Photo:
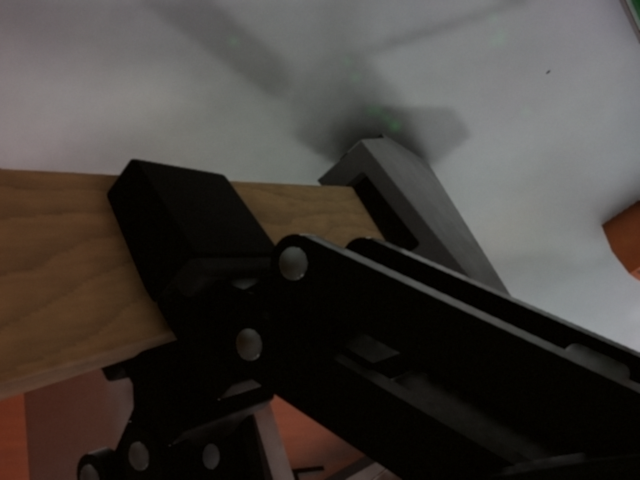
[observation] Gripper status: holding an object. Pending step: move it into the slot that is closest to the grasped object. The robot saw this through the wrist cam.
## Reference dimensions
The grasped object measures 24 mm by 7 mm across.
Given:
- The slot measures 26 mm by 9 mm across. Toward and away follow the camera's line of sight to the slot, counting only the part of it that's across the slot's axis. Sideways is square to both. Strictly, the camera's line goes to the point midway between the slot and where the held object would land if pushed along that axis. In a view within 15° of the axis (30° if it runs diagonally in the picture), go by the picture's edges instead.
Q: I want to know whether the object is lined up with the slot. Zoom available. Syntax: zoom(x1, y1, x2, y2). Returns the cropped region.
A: zoom(220, 140, 450, 370)
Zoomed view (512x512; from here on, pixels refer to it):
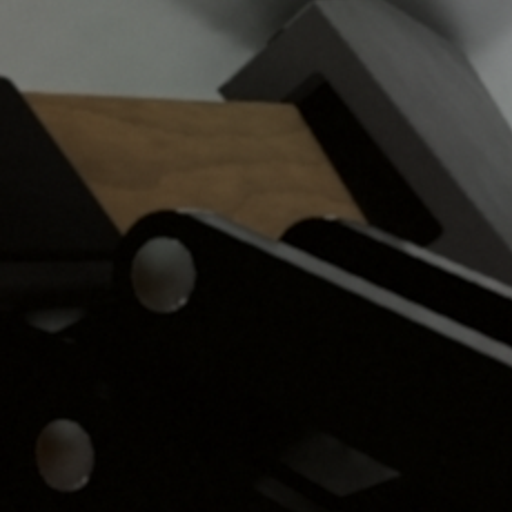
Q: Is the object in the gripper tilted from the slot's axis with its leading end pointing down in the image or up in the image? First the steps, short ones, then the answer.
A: Leading end at [323, 203]
30 mm back along its center line: [202, 218]
If it were straight, that would be at [215, 255]
The difference has a component of 39.5 px up in the image
At about 10.41 px/mm, that's 39.5 / 10.41 = 3.8 mm
Its rear end leans asin(3.8 / 30) = 7° that way, so its leading end points down in the image
=> down
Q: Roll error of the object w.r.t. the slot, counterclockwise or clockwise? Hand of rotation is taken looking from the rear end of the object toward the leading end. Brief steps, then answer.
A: Across its leading end, its midline runs from [271, 118] to [376, 290]
Matched to the slot, that would run from [266, 122] to [382, 287]
So it's rolled about 4° clockwise
=> clockwise
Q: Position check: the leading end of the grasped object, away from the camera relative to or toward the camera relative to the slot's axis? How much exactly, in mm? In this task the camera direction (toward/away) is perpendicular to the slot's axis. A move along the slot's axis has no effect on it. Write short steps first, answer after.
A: Leading end at [323, 203], slot at [355, 170]
Gap along the axis ≈ 12.1 mm
Pushed straight in, it lands at [356, 187]
Its miss has a component of 6.2 px away from the camera
Scale that way ≈ 7.5 px/mm
Offset = 6.2 / 7.5 = 0.8 mm
=> away, 0.8 mm
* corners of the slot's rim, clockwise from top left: [267, 112], [317, 67], [447, 232], [392, 273]
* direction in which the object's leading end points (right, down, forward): [0.46, -0.06, 0.89]
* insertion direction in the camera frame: [0.41, -0.18, 0.89]
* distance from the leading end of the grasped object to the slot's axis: 2.1 mm
